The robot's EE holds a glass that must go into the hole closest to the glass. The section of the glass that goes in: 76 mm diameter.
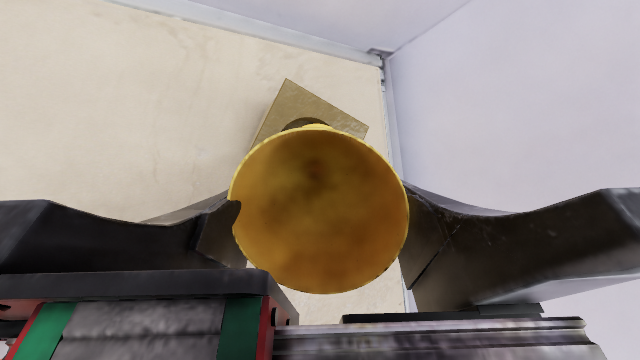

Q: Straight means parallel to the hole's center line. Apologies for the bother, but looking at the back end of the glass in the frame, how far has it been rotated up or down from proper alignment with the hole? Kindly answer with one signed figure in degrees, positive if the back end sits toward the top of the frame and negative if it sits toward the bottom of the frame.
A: -11.1°
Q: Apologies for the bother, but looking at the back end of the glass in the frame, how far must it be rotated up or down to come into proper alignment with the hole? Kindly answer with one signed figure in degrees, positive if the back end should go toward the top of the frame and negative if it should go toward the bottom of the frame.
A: +11.1°
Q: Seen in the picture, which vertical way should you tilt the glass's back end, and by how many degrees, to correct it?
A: Up, 11.1°
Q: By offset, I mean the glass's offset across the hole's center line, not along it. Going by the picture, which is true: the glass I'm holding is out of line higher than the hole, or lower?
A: lower
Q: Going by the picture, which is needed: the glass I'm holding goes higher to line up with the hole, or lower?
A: higher
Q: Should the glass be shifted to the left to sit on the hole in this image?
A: Yes
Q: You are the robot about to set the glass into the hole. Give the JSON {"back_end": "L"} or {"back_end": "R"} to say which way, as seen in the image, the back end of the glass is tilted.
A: {"back_end": "L"}
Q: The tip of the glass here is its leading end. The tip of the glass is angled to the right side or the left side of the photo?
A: It is angled to the right side.
